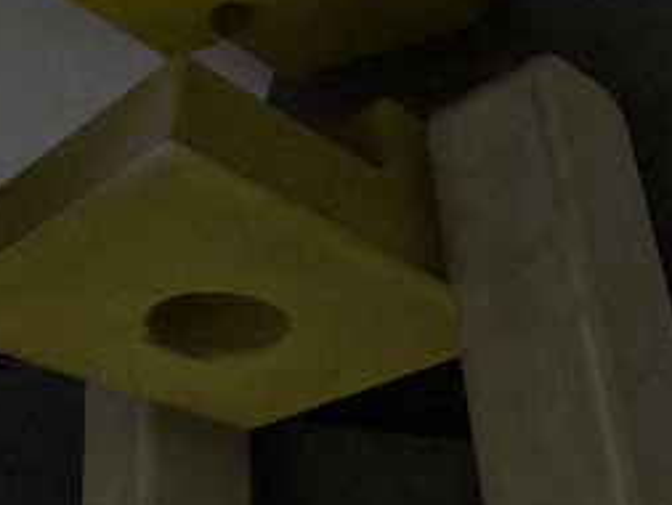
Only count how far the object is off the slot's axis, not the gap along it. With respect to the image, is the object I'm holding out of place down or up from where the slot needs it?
up
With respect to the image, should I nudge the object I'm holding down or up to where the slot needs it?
down
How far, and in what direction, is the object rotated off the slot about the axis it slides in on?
17 degrees counterclockwise
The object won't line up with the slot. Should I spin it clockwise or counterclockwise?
Spin it 17° clockwise.
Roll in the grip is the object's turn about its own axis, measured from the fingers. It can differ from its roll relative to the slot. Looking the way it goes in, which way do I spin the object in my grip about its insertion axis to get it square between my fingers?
Clockwise
